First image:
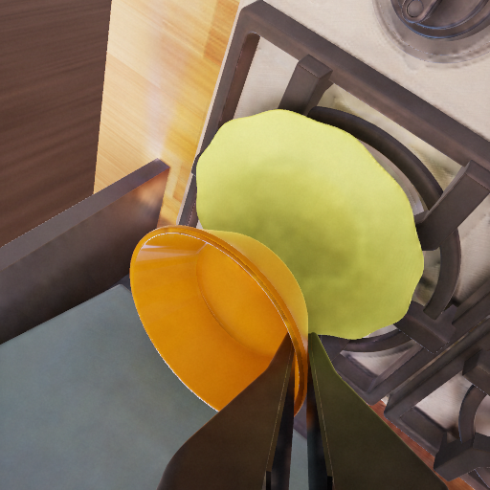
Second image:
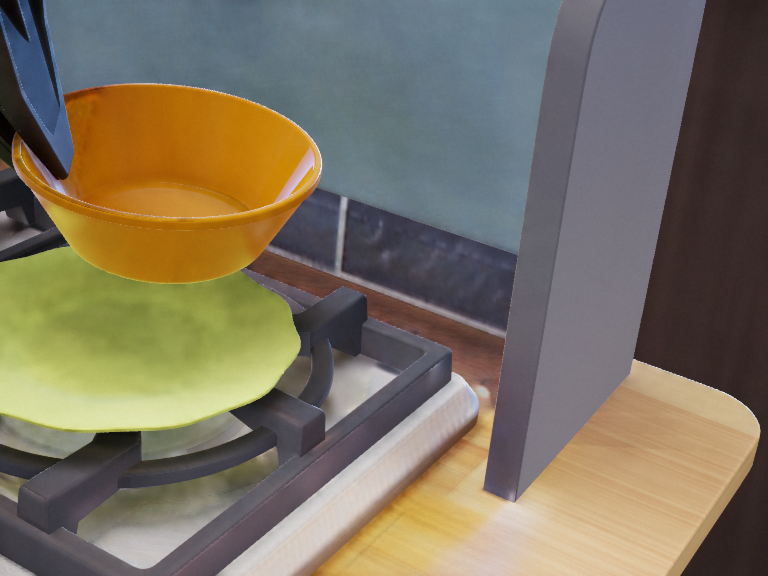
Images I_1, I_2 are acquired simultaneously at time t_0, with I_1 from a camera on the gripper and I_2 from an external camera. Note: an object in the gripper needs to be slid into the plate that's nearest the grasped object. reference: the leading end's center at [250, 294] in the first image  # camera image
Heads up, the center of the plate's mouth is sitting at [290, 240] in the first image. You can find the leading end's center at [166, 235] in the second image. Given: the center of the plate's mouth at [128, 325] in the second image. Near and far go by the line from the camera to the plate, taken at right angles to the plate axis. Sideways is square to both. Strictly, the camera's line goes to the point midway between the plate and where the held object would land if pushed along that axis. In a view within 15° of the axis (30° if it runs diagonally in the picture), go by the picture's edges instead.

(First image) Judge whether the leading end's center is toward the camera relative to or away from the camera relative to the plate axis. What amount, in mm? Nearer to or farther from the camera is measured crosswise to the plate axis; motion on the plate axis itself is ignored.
away, 15.7 mm
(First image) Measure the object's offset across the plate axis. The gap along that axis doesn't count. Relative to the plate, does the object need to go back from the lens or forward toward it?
Forward toward the lens, 15.7 mm.
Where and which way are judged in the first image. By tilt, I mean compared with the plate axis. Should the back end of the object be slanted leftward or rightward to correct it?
It should be slanted rightward.
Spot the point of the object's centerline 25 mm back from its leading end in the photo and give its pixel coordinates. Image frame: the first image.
[209, 329]
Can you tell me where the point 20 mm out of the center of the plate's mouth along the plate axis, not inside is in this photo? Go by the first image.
[263, 266]
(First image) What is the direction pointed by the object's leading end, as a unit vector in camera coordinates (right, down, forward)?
[0.60, -0.44, 0.67]
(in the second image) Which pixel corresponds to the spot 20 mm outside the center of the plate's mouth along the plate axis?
[127, 258]
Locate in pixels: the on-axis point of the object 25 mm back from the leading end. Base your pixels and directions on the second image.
[169, 151]
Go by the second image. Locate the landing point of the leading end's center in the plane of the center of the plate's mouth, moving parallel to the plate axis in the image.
[166, 302]
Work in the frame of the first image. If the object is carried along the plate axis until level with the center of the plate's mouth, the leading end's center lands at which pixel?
[277, 266]
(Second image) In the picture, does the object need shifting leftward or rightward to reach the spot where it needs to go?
It needs shifting leftward.
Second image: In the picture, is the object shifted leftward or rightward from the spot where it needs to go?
It's shifted rightward.
